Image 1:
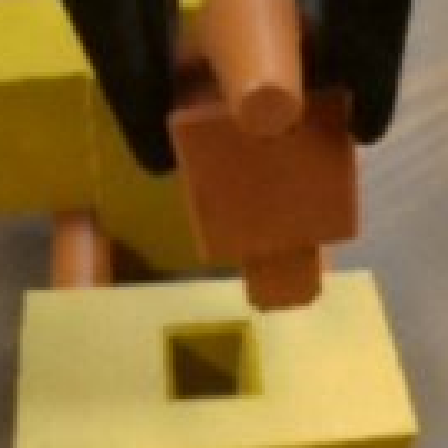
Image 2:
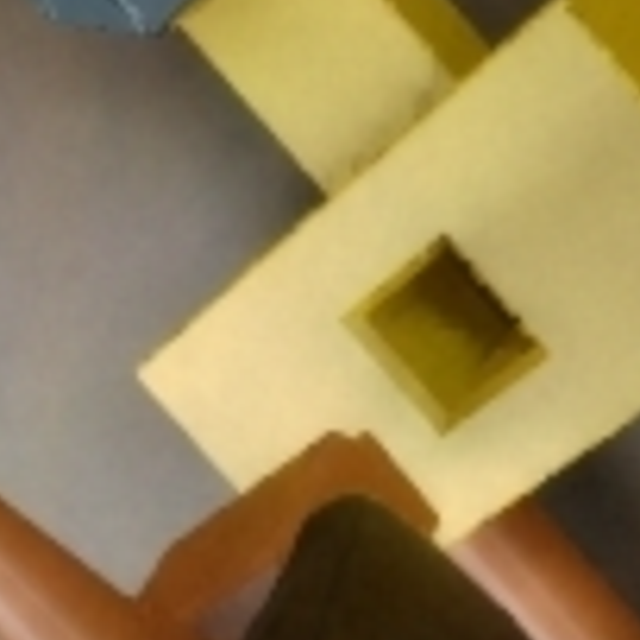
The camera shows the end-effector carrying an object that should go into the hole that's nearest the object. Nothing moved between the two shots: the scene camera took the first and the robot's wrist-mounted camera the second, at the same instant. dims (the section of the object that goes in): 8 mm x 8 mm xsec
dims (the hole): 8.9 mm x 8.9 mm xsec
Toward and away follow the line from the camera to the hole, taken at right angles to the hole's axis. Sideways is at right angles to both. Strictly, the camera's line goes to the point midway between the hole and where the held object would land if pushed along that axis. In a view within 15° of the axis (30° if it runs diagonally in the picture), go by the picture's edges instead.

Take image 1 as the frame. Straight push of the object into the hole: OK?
Not yet. Swing the object's tail end 11.2° to the right, pivoting on its leading end. Turn it 3.8° anticlockwise, as seen from its tail end. Move the object 7.0 mm to the left and 6.0 mm toward the viewer. Then slide it straight in.
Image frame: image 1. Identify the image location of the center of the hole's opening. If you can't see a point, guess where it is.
(211,359)
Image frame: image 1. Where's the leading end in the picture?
(283,291)
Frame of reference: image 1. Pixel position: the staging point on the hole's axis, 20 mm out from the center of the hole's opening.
(219,239)
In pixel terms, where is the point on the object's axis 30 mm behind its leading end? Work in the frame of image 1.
(250,56)
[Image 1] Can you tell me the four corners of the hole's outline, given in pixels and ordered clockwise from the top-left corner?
(166,328), (247,323), (258,391), (171,398)
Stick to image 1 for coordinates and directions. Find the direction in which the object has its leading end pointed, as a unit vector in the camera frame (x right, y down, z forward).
[0.22, 0.72, 0.66]
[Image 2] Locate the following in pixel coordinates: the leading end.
(367,487)
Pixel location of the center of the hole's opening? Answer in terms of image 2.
(443,336)
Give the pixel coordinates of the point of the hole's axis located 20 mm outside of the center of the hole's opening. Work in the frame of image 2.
(330,472)
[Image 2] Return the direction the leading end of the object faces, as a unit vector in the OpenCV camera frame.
[0.21, -0.38, 0.90]
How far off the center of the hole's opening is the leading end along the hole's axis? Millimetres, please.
6.4 mm
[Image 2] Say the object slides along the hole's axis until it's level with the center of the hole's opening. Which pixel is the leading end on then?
(401,444)
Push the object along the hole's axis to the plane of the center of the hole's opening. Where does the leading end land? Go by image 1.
(276,326)
